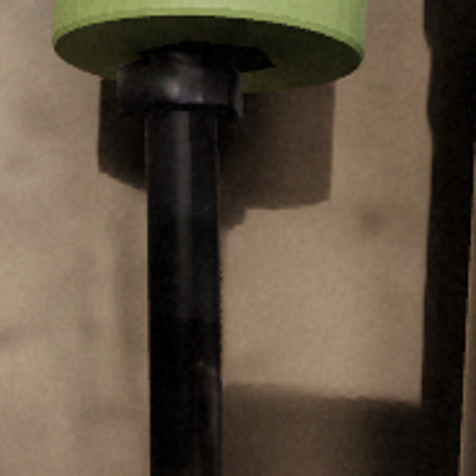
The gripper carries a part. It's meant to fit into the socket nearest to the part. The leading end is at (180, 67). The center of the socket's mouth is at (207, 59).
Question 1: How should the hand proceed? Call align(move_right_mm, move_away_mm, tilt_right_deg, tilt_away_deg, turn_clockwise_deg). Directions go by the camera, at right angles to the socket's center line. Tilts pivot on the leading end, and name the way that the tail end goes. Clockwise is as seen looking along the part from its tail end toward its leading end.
align(2.8, 0.1, -3, 3, 0)
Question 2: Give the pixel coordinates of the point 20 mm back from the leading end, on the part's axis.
(183, 259)
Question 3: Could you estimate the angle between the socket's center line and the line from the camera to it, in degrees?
76
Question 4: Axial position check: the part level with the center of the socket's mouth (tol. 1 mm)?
Yes
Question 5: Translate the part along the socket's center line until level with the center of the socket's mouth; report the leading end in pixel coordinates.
(180, 58)
